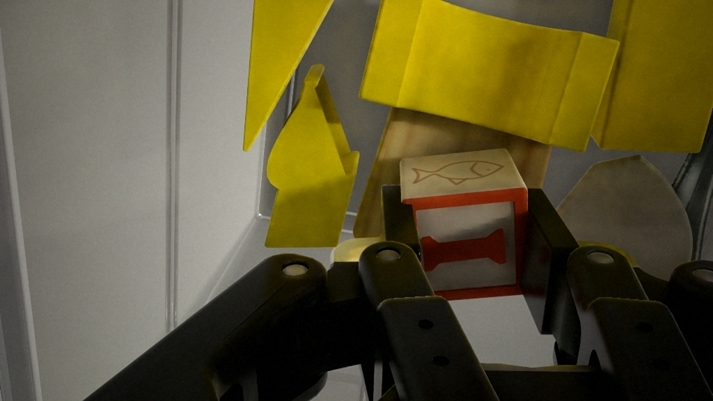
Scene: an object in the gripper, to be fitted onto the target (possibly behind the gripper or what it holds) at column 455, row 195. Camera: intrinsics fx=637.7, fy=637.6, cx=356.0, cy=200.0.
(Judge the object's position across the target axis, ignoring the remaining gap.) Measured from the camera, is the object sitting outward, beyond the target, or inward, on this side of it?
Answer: Inward

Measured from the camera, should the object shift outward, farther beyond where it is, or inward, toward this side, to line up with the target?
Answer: Outward

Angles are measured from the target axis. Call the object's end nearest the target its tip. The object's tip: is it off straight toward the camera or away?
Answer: Away, by 4°.

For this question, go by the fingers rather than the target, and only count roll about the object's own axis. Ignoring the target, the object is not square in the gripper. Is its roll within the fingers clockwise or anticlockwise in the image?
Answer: Anticlockwise

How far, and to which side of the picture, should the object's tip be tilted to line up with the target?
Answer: 2° to the right

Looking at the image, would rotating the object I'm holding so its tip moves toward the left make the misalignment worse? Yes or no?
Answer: Yes

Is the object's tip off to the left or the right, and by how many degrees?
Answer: The left, 2°
